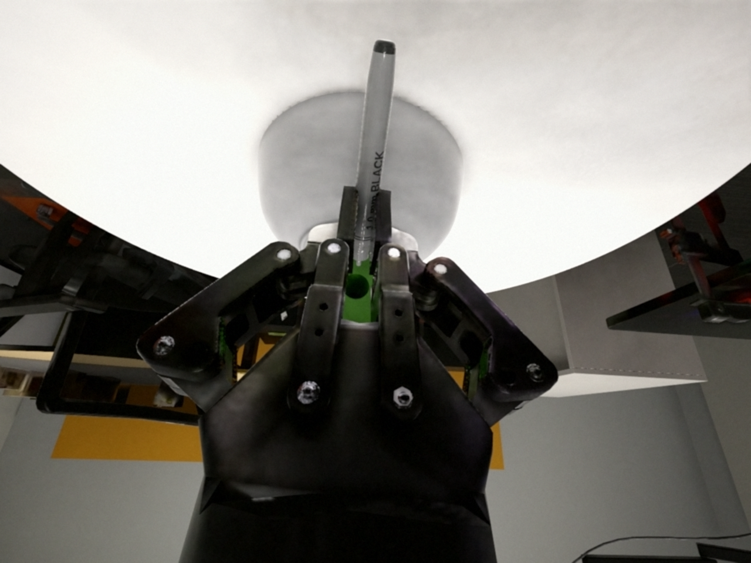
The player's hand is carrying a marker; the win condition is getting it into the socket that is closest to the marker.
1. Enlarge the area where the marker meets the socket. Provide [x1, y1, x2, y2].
[300, 190, 430, 320]
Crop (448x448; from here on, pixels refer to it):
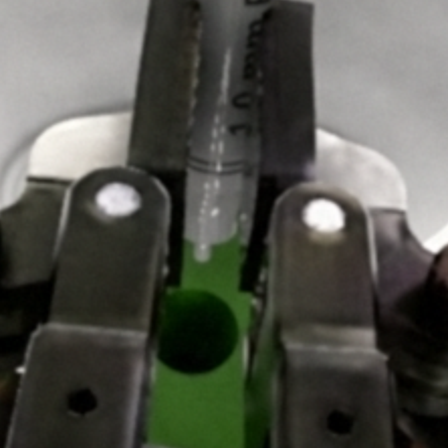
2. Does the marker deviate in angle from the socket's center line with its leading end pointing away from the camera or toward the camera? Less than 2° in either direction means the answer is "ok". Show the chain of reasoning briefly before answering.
If it were straight, the marker would be seen about 26° from end-on
It's seen about 54° from end-on
Its back end leans 54 - 26 = 28° away from the camera, so its leading end points toward the camera
Answer: Toward
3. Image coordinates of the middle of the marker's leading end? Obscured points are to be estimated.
[201, 260]
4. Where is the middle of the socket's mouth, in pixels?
[192, 331]
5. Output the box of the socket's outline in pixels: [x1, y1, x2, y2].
[146, 289, 238, 374]
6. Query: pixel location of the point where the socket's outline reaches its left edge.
[146, 325]
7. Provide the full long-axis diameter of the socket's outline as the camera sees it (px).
92 px
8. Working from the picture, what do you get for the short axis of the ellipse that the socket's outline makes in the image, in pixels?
85 px
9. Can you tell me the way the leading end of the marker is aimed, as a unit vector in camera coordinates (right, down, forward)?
[-0.13, 0.78, 0.62]
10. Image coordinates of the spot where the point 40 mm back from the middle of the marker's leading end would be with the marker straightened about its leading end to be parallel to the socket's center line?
[217, 125]
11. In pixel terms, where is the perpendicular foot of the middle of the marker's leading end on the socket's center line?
[201, 260]
